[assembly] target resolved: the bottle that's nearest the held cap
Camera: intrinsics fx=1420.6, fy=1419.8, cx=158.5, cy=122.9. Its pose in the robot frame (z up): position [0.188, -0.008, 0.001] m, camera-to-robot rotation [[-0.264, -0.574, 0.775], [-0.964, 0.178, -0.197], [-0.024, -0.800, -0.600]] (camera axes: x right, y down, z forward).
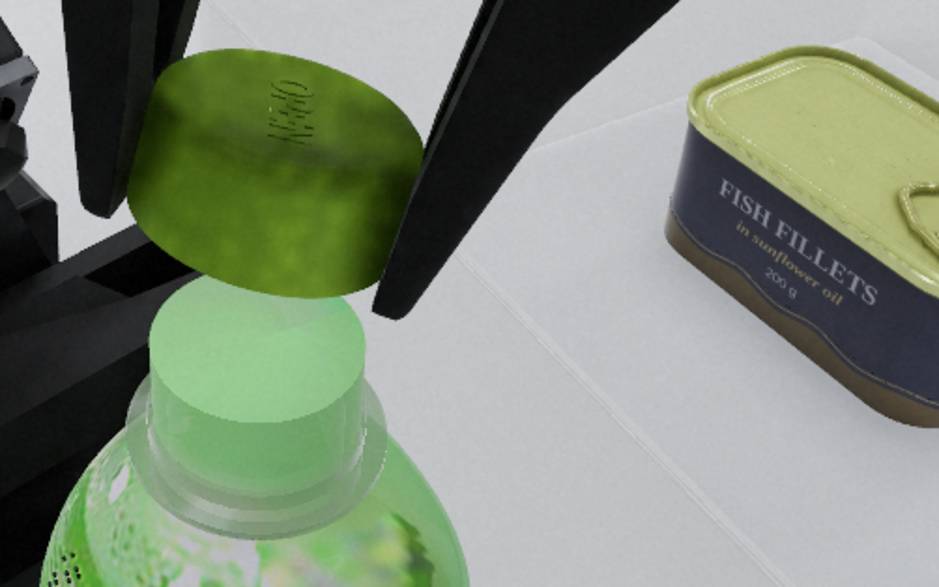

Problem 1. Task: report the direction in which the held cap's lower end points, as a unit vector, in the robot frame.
[-0.09, 0.26, -0.96]

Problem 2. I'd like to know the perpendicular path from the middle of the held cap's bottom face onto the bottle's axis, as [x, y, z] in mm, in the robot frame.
[0.4, -0.1, 0.0]
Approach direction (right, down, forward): [0.02, 0.80, 0.60]
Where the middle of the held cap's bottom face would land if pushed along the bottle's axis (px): (257, 341)
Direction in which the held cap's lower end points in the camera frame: [-0.21, 0.87, 0.45]
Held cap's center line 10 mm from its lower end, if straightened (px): (262, 144)
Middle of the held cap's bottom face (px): (260, 216)

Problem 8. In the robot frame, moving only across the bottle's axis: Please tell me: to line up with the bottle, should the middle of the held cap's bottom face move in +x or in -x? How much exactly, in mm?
0 mm

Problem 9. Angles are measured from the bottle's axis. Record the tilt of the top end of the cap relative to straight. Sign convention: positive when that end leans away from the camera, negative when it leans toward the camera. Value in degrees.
10°

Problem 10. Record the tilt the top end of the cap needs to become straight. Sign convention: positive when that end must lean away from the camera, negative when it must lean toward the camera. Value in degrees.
-10°

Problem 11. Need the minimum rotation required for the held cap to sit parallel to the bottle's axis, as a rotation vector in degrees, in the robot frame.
[-15, -5, 0]
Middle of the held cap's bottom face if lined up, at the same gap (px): (260, 214)
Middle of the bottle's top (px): (257, 339)
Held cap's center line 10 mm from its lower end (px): (283, 138)

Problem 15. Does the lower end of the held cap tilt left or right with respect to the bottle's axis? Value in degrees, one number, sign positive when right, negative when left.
-13
